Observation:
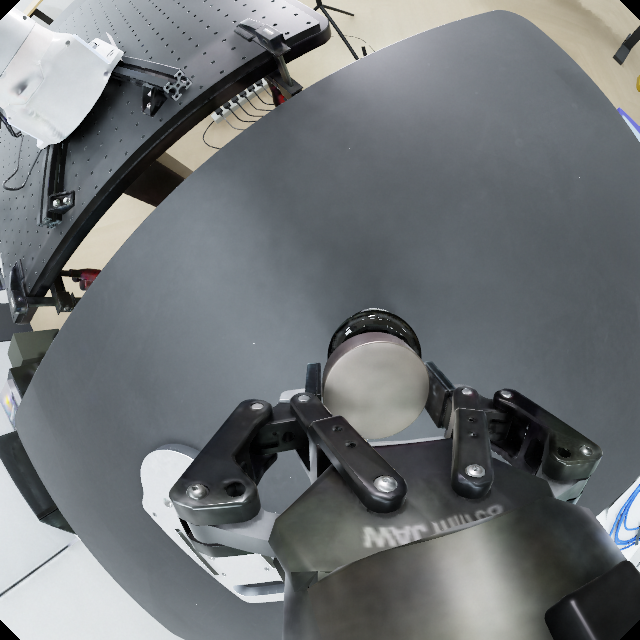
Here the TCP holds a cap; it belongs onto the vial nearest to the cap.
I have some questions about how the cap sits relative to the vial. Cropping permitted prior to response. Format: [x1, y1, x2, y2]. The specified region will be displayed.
[290, 310, 440, 460]
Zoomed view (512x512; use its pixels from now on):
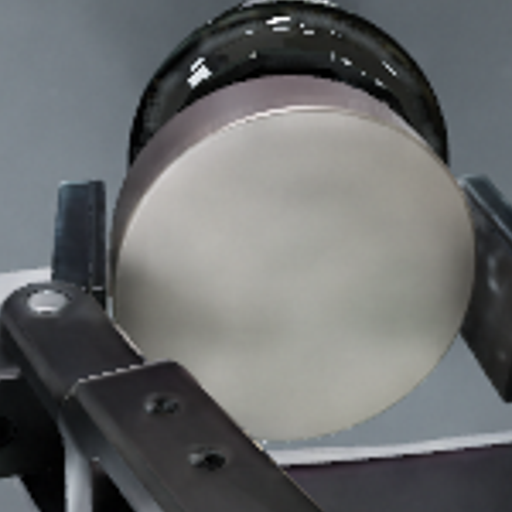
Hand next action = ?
Tilt the cap's rear end 10 degrees to the left and 9 degrees toward the top of the picture, pivoting on its leading end. Move the cap 1.6 mm to the right and 5.3 mm toward the top of the picture. Then slide it straight on.
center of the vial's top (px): (290,193)
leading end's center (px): (280,238)
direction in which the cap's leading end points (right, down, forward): [-0.01, -0.21, 0.98]
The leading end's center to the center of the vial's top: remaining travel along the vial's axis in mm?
Hard to tell from nearly end-on: probably 8 to 26 mm. A look from the side would settle it.
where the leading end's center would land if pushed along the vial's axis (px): (280,224)
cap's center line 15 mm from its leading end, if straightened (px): (280,264)
